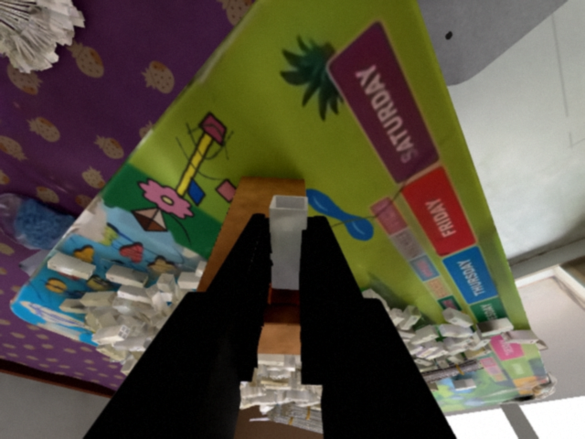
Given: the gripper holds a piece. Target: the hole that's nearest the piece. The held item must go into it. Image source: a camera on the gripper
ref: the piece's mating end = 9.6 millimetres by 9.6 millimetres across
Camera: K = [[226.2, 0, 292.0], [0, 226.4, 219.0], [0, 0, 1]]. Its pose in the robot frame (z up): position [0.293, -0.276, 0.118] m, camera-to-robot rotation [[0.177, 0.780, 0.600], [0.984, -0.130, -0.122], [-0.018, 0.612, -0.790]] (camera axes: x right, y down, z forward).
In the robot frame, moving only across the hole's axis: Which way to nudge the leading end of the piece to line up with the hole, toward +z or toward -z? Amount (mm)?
1.9 mm +z
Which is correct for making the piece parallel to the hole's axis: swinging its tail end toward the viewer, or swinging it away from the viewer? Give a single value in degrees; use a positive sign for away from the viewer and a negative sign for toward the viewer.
-11.5
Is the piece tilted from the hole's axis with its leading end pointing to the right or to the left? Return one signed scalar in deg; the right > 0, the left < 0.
1.5
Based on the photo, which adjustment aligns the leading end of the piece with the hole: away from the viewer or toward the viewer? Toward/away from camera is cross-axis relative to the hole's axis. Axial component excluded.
Toward
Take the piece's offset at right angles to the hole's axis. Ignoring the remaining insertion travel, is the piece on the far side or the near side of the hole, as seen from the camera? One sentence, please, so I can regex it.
It is on the far side.
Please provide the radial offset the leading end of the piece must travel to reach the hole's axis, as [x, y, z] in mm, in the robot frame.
[-0.1, -0.3, 1.9]
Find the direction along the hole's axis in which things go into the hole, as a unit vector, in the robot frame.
[0.97, -0.23, 0.00]
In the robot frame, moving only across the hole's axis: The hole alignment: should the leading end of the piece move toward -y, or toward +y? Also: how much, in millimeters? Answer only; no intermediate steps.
0.3 mm -y
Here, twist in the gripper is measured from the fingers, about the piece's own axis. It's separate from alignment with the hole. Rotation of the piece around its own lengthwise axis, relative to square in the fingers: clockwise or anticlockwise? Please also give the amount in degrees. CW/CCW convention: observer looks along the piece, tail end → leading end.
2.1° clockwise
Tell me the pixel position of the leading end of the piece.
(286, 279)
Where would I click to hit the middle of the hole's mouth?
(285, 289)
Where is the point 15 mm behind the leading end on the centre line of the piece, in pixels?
(288, 238)
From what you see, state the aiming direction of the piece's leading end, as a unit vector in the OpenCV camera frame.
[-0.04, 0.90, 0.44]
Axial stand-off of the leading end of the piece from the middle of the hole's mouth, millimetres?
3.0 mm
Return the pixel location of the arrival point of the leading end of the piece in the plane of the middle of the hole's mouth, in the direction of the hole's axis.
(286, 285)
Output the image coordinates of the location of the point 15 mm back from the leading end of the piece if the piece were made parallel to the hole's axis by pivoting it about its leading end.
(289, 244)
